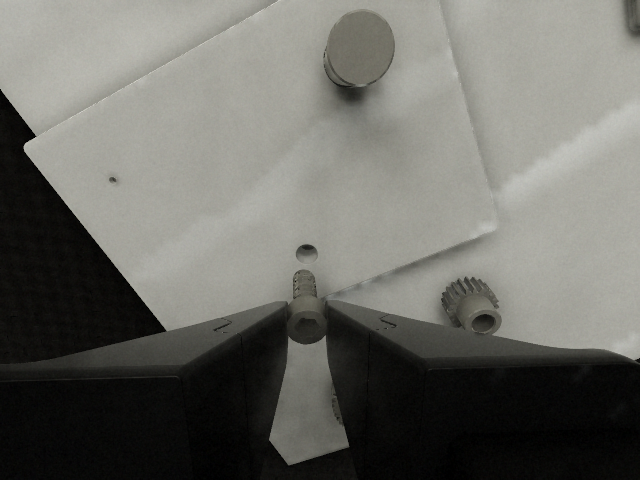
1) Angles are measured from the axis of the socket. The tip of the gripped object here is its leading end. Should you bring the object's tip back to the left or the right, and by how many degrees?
The right, 4.4°
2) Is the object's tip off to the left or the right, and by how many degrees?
The left, 4.4°
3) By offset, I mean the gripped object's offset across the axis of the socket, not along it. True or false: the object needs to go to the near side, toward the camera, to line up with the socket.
True
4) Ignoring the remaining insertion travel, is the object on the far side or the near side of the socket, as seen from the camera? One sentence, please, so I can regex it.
It is on the far side.
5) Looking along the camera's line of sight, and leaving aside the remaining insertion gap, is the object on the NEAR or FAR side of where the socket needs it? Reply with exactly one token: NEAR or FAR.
FAR
